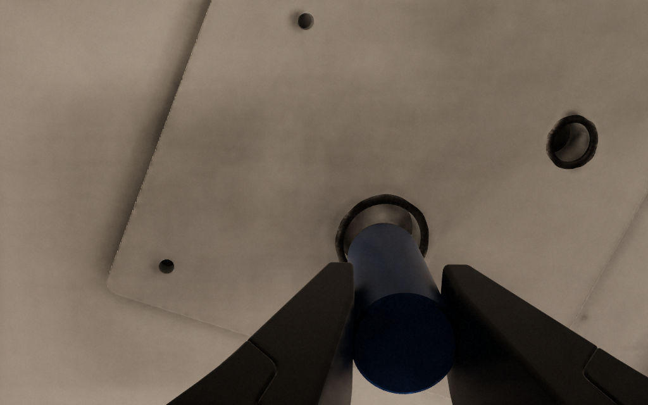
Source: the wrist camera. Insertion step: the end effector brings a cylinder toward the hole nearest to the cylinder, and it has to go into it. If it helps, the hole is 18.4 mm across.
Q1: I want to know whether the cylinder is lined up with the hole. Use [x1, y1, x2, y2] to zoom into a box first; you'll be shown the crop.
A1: [210, 85, 530, 405]
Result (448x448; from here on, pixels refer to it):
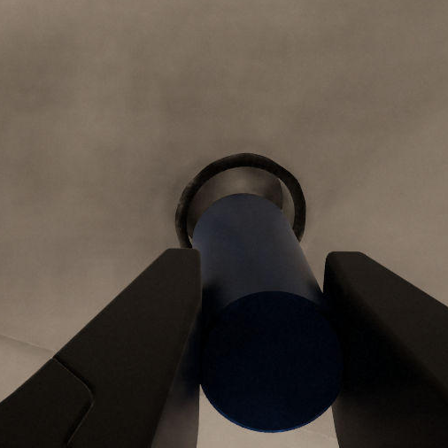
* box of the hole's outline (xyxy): [186, 166, 295, 270]
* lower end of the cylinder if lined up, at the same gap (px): (251, 235)
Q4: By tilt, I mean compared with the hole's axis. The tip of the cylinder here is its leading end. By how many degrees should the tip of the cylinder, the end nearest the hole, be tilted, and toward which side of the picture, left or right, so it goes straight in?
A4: 10° to the left
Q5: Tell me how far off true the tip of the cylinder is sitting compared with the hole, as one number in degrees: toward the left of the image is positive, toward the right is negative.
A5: -10°
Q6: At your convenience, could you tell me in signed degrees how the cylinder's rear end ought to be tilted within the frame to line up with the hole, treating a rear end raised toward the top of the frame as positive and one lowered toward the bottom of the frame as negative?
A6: -7°
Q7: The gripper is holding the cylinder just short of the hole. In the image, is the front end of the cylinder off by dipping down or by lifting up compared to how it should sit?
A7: down
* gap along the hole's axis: 7.1 mm
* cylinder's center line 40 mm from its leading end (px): (264, 332)
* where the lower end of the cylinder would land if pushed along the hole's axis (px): (232, 225)
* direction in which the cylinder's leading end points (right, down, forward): [0.03, -0.18, 0.98]
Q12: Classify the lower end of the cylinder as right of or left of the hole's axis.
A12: left
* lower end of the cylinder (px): (242, 241)
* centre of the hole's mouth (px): (241, 219)
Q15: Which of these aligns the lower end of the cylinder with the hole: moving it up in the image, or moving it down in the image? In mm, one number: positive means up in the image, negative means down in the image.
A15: +0.9
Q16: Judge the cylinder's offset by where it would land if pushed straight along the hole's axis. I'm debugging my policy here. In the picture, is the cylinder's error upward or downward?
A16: Downward
